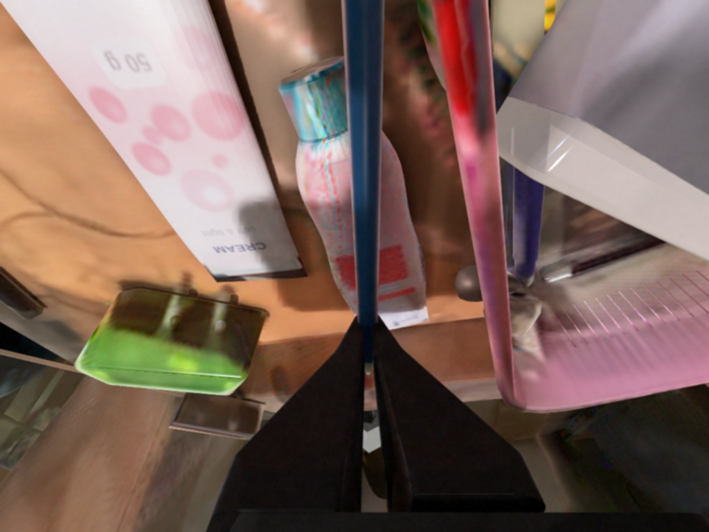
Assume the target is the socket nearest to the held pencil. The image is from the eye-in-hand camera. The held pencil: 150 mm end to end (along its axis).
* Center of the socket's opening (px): [368, 415]
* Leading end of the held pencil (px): [368, 377]
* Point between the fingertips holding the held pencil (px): [367, 325]
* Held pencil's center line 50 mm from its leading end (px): [367, 308]
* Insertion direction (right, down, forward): [0.06, 0.75, 0.66]
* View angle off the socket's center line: 19°
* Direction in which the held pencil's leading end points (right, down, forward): [0.04, 0.79, 0.61]
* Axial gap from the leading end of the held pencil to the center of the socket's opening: 54.3 mm
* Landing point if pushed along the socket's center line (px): [370, 418]
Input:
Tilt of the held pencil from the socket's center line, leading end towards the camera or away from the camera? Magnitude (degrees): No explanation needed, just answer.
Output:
Towards, 3°
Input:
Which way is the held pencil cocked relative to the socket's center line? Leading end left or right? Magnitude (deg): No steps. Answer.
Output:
Left, 1°
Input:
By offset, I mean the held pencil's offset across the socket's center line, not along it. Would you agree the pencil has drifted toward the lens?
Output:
Yes
